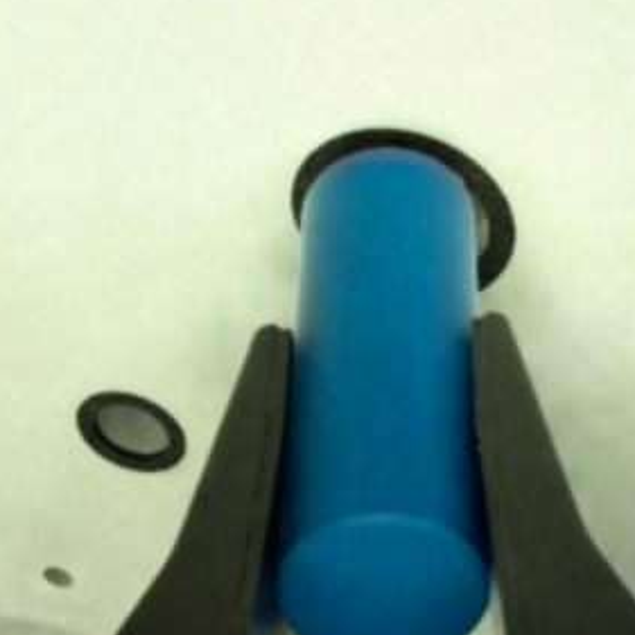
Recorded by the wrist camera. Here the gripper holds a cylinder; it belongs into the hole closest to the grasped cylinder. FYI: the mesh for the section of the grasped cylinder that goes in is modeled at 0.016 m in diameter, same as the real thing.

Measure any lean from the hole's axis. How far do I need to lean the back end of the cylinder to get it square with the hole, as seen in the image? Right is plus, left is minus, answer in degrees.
-11.3°
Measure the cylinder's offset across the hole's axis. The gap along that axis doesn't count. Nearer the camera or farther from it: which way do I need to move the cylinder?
Farther from it.
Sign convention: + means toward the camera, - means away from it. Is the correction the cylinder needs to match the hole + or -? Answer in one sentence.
The correction is -.
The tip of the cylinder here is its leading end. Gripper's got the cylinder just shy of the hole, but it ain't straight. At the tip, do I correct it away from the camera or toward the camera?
Toward
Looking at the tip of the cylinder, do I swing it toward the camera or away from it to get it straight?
Toward
